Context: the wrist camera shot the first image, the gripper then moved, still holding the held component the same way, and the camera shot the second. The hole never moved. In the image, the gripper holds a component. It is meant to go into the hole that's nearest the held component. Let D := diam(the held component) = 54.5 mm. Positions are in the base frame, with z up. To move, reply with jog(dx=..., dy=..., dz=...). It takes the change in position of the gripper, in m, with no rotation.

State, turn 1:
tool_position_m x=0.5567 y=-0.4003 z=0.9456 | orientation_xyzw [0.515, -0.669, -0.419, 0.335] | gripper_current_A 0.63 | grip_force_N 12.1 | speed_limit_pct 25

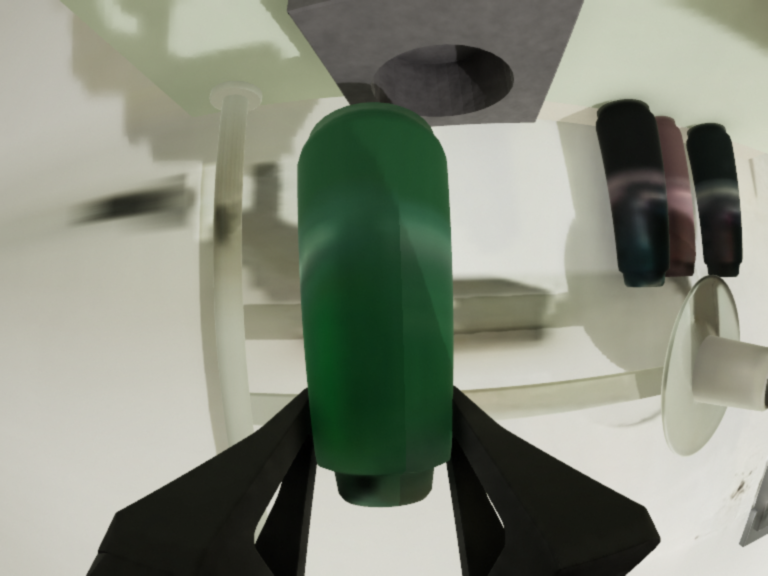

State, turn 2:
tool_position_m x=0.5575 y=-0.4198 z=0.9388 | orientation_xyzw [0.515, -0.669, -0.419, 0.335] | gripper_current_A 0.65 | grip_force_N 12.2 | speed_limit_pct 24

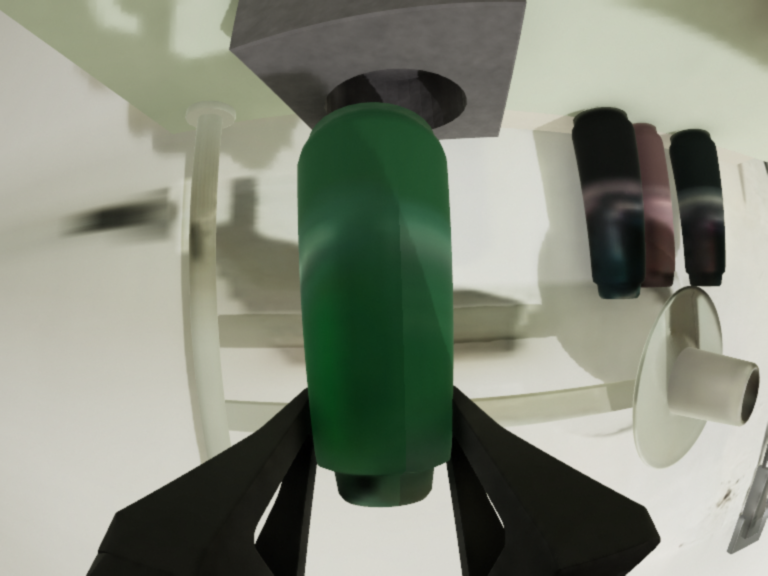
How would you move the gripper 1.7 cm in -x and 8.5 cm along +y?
jog(dx=-0.0170, dy=0.0850, dz=0.0000)
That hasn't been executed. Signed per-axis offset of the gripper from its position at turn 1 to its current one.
x=0.0008 y=-0.0195 z=-0.0068
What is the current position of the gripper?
x=0.5575 y=-0.4198 z=0.9388
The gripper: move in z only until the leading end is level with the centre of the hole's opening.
jog(dx=0.0000, dy=0.0000, dz=-0.0179)
